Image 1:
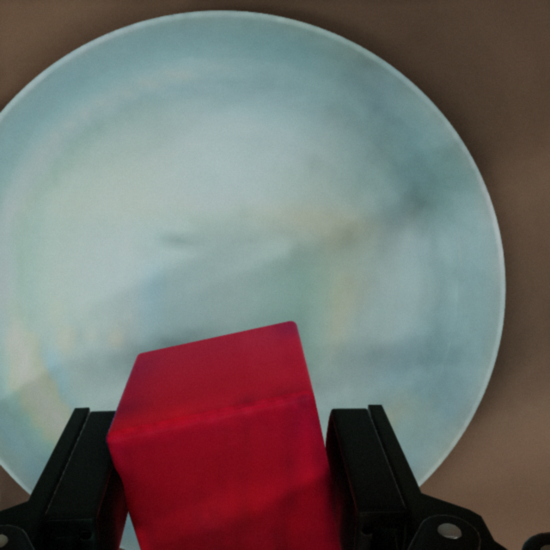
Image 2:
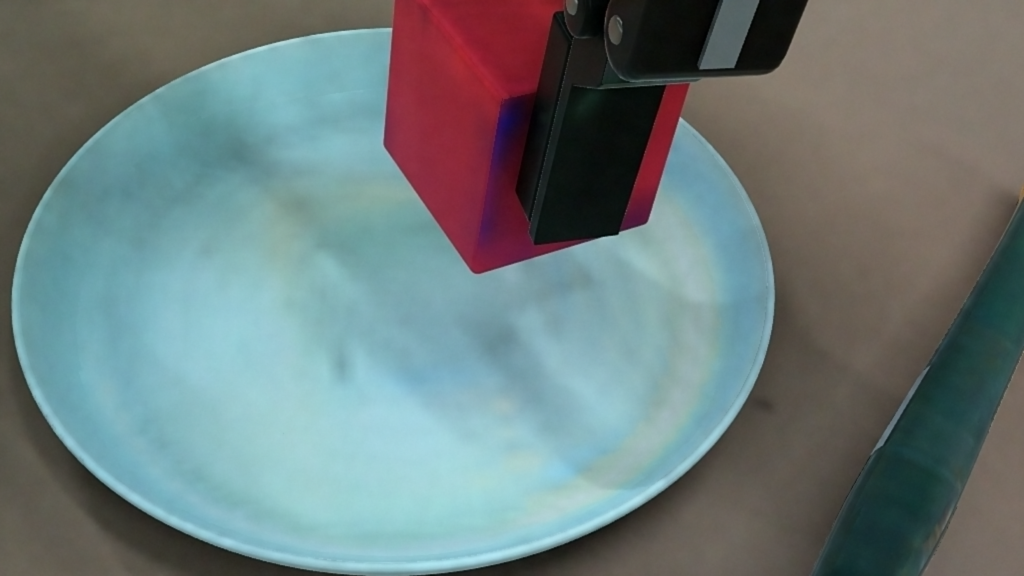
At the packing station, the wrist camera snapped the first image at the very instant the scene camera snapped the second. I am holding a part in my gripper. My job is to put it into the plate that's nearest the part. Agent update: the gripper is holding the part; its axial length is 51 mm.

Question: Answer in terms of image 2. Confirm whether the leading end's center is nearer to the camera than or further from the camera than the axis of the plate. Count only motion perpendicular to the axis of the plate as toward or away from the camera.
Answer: Further
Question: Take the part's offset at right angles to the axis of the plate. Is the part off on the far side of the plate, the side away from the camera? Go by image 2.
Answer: Yes
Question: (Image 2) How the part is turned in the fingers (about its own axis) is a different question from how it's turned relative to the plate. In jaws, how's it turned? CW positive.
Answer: -13°
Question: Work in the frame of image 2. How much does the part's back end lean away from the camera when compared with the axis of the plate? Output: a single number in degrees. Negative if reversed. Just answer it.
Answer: 0
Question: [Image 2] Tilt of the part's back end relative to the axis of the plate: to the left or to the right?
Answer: Right
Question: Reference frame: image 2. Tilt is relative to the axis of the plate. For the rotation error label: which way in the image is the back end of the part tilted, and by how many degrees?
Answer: Right, 5°
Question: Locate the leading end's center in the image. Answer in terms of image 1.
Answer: (233, 406)
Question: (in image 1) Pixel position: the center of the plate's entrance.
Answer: (229, 310)
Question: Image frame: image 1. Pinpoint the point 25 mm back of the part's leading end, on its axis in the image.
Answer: (232, 448)
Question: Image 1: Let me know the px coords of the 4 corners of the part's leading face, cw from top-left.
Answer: (135, 352), (295, 318), (324, 457), (175, 489)
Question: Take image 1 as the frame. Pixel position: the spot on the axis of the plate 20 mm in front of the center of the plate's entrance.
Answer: (229, 326)
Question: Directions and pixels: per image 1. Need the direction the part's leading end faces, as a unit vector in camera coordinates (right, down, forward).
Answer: [-0.05, -0.27, 0.96]
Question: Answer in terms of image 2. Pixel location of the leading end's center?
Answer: (513, 185)
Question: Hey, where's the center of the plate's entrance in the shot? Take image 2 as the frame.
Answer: (402, 240)
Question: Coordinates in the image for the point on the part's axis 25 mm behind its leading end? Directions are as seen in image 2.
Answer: (528, 104)
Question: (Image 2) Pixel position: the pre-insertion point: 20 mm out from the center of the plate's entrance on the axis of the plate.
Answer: (401, 179)
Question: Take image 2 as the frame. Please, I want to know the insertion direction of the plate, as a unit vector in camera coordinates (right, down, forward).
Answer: [-0.05, 0.69, 0.72]
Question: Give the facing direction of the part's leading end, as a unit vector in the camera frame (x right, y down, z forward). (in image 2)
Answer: [-0.14, 0.69, 0.71]
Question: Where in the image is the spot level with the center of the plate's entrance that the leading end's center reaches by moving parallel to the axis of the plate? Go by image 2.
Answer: (511, 218)
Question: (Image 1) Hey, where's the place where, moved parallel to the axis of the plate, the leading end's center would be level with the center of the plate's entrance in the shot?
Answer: (233, 393)
